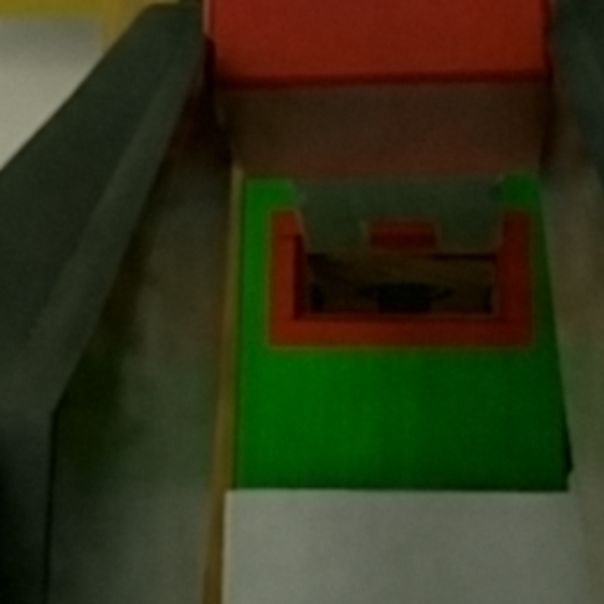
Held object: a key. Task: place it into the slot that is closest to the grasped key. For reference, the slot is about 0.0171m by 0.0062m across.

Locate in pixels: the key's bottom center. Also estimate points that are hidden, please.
(404, 233)
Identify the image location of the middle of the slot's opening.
(400, 277)
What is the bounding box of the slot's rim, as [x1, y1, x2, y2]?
[298, 239, 502, 316]
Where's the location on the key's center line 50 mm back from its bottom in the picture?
(379, 18)
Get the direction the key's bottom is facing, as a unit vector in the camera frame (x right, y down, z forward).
[0.06, 0.45, 0.89]
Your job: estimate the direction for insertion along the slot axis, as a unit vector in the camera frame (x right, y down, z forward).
[0.05, 0.39, 0.92]
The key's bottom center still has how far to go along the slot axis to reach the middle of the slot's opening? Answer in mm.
Hard to tell when looking along the axis: probably 4 to 24 mm. A side view would help.
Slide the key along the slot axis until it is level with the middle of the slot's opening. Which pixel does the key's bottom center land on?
(406, 249)
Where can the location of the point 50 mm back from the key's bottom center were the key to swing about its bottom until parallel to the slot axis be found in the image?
(388, 66)
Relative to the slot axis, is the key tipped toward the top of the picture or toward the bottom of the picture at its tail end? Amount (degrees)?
Up, 4°
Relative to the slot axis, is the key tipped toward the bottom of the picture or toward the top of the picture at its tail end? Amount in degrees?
Up, 4°
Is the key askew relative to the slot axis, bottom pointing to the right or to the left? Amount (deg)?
Right, 1°
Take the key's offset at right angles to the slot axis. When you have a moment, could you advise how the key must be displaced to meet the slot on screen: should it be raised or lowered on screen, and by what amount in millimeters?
Lowered, 2 mm
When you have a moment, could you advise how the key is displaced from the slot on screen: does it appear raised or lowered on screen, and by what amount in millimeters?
Raised, 2 mm
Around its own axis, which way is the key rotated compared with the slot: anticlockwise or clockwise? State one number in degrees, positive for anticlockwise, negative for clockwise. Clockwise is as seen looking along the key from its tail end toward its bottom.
1
